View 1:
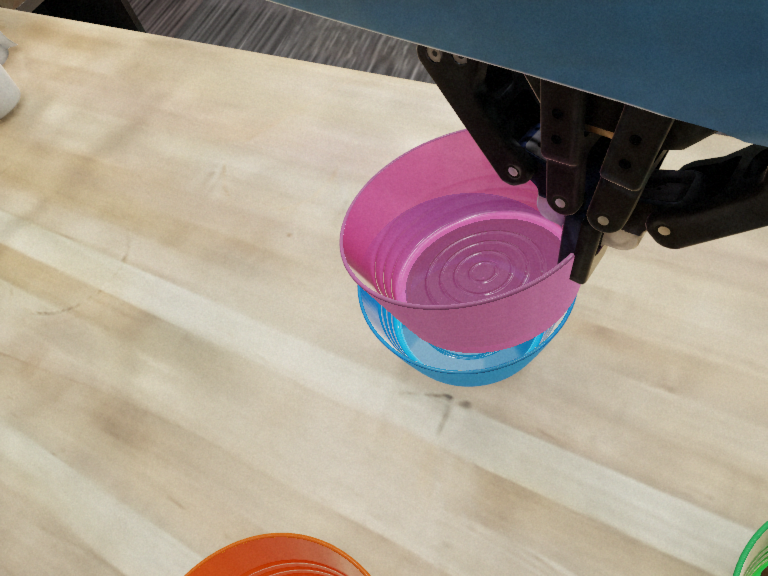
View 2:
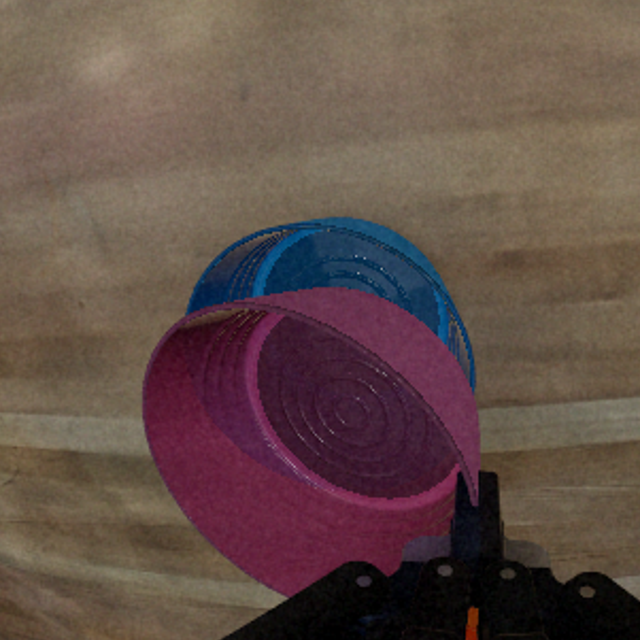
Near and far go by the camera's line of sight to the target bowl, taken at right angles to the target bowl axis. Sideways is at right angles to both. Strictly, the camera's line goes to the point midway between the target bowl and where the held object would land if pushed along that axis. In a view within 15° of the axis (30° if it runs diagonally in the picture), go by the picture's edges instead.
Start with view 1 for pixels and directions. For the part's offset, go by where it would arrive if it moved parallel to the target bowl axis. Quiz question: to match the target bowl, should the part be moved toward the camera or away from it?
Away from it

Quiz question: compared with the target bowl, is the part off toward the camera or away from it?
Toward it

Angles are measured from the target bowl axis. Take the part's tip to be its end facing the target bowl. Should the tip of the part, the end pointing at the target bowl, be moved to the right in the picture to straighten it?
No

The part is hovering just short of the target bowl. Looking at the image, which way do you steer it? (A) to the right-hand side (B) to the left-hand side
B

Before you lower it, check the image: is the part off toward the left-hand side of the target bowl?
No

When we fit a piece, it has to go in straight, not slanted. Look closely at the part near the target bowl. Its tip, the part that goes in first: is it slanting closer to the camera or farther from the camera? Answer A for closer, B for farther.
A

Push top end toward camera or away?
toward
